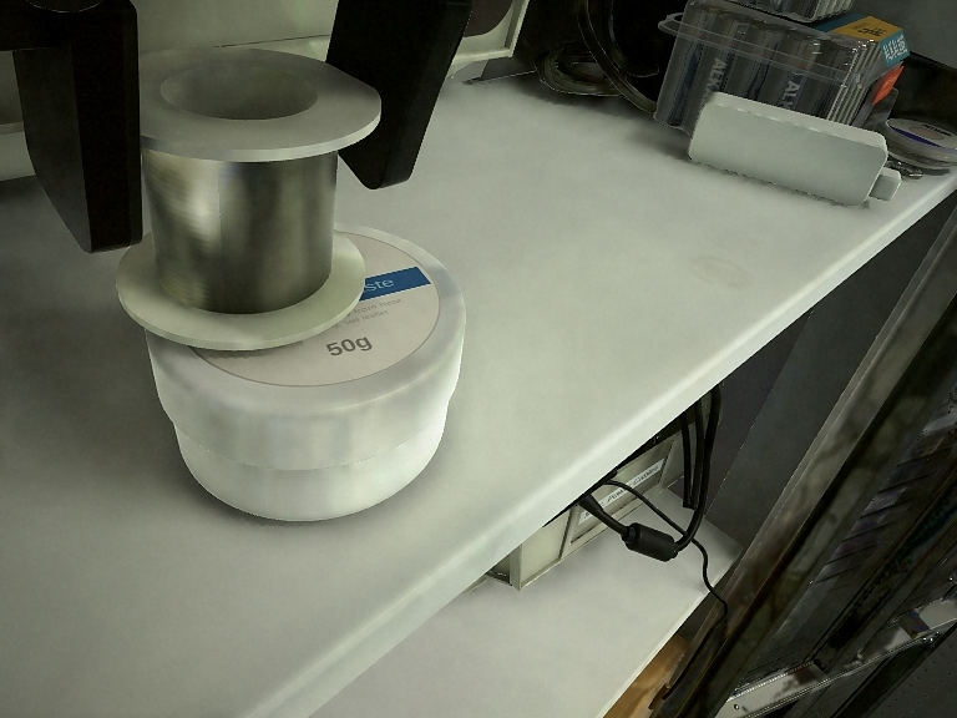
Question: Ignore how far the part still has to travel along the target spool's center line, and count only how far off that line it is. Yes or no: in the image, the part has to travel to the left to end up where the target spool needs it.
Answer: No

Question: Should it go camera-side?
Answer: Yes.

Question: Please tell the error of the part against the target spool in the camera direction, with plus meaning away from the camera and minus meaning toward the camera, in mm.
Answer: +4.4 mm
